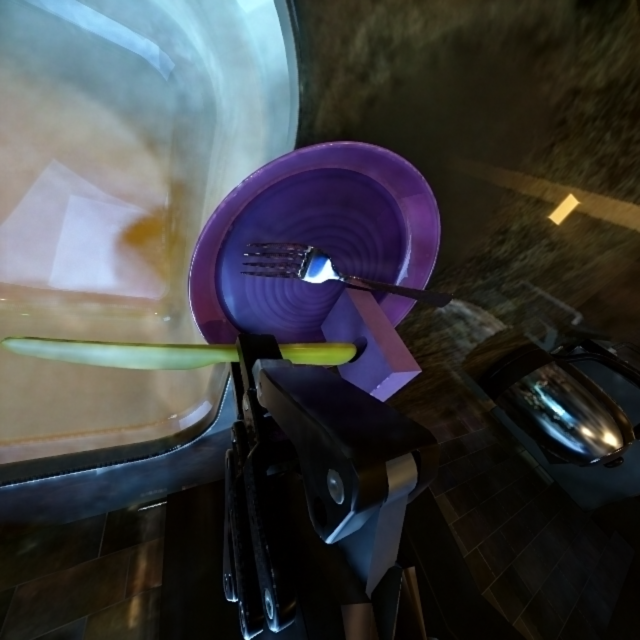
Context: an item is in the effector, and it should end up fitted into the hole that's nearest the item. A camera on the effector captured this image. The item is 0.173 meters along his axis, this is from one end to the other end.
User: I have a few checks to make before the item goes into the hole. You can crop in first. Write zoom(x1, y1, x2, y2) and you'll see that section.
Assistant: zoom(260, 270, 410, 420)
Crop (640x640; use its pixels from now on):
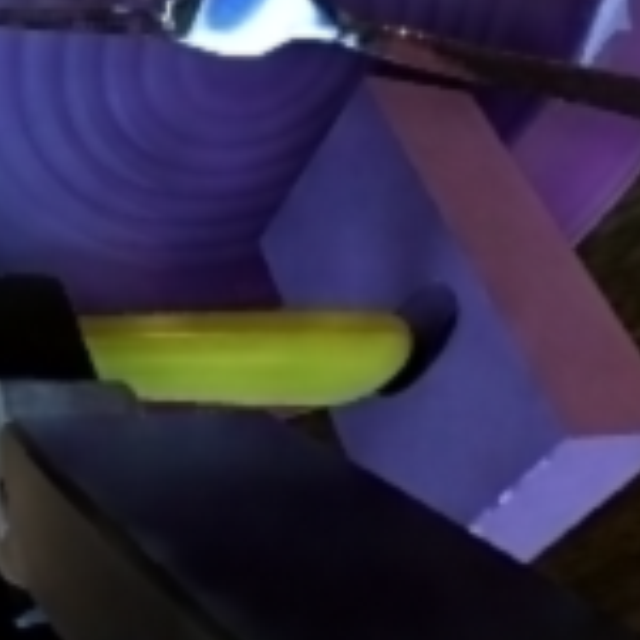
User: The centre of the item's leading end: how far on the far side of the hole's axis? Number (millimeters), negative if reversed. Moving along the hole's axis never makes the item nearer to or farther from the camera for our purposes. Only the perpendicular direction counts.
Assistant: 1.6
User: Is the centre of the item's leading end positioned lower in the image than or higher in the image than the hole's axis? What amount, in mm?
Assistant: 3.4 mm lower
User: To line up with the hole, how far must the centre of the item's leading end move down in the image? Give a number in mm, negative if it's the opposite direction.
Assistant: -3.4
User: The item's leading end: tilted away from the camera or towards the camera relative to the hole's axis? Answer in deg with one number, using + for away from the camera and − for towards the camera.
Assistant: -1
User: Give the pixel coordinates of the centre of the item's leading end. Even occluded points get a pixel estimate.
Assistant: (400, 359)
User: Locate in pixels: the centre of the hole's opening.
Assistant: (411, 339)
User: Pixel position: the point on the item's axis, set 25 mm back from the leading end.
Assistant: (279, 357)
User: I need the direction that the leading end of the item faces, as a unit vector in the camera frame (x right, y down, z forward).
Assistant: [0.86, 0.08, 0.50]
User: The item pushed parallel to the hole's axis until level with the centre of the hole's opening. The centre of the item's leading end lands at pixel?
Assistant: (406, 359)
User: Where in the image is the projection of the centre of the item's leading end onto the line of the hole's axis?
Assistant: (405, 339)
